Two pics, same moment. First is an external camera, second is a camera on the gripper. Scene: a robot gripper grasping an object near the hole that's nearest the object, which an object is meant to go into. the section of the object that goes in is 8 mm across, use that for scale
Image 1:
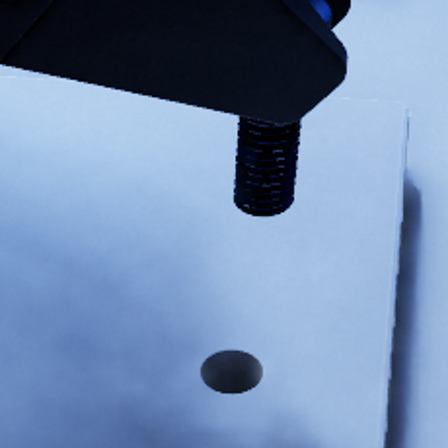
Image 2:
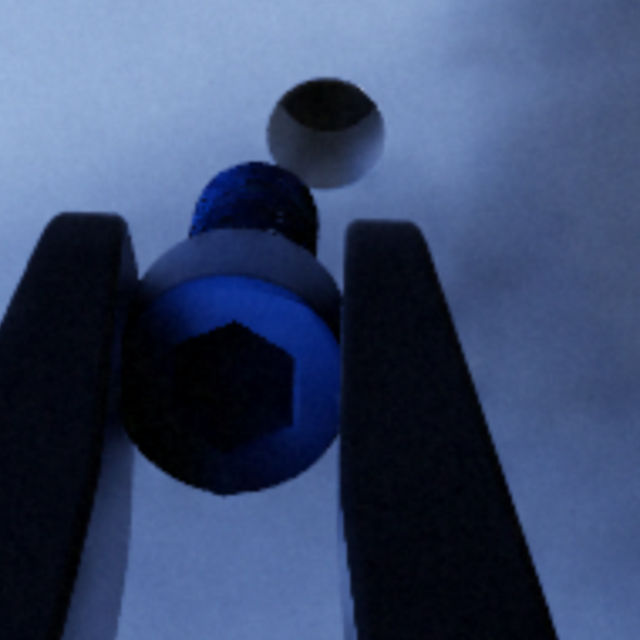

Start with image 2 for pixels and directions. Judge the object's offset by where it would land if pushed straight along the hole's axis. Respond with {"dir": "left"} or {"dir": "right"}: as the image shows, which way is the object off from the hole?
{"dir": "left"}

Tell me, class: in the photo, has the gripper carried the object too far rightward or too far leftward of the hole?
It has carried it too far leftward.

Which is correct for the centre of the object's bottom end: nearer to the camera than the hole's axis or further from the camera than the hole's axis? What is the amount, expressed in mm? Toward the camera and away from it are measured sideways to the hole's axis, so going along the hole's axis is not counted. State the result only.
nearer, 4 mm

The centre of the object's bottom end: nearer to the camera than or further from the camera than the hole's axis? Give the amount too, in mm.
nearer, 4 mm

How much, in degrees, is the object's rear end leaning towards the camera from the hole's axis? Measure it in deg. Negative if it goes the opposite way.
2.8
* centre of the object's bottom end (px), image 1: (263, 199)
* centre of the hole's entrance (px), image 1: (231, 371)
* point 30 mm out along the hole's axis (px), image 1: (231, 208)
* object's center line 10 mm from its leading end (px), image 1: (268, 137)
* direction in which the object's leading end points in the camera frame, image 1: [-0.01, 0.72, 0.69]
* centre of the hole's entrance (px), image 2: (326, 134)
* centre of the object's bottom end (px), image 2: (256, 218)
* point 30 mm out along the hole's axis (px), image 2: (322, 284)
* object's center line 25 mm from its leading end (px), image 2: (234, 364)
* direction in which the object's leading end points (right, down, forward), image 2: [0.04, -0.28, 0.96]
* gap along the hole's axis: 28 mm
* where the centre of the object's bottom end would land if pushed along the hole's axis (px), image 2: (271, 86)
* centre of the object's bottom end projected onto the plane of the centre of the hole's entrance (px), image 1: (260, 352)
